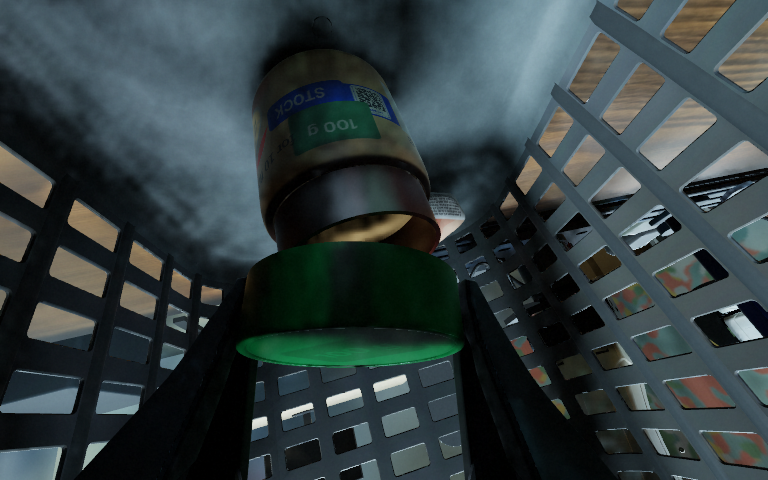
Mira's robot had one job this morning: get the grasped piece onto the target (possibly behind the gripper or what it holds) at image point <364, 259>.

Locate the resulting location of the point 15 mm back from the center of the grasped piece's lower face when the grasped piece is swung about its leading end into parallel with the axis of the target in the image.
(365, 332)
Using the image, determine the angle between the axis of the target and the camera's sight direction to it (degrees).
64.7
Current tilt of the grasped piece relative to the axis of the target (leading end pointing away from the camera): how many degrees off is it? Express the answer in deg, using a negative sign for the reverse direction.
0.6
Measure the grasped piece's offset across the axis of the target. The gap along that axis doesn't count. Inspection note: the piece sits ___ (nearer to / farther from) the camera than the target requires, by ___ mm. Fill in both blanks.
Nearer to, 4.6 mm
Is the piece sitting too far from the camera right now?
No
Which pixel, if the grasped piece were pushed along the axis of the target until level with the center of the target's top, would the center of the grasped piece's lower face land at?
(347, 258)
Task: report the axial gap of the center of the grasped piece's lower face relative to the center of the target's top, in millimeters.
11.8
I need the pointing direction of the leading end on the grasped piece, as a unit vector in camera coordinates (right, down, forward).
[-0.03, -0.87, 0.48]
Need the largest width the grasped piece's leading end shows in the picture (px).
209
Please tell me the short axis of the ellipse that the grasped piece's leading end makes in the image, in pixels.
76
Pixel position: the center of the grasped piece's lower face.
(354, 289)
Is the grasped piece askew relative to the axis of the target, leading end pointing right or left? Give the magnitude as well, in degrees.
14.0 degrees right
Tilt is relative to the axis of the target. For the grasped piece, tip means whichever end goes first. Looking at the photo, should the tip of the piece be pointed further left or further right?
It should be pointed further left.
